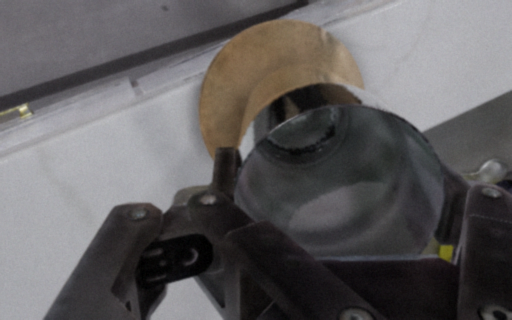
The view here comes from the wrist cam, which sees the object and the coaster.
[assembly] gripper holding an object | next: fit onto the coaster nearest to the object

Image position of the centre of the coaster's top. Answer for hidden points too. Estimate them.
(288, 111)
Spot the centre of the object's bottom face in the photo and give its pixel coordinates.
(297, 115)
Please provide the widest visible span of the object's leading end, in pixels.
90 px
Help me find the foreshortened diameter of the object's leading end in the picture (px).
85 px
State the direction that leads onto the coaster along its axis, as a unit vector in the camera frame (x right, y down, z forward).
[-0.29, -0.21, 0.93]
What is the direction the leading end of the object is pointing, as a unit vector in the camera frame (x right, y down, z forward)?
[-0.04, -0.38, 0.93]
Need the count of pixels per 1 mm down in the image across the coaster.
1.8
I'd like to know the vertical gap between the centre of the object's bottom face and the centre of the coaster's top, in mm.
11.4 mm
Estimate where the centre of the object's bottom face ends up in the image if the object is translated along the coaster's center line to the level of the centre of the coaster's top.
(289, 113)
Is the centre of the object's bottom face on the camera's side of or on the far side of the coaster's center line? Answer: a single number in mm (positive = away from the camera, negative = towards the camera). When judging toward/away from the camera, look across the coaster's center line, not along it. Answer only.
0.9
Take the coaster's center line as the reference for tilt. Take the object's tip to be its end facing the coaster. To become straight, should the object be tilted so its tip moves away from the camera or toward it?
It should be tilted so its tip moves toward the camera.
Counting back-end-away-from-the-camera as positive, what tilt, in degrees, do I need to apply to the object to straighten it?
10.9 degrees
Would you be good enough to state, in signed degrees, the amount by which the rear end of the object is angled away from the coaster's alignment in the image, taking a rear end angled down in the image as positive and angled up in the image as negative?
+13.2°
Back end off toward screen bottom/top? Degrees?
Toward screen bottom, 13.2°
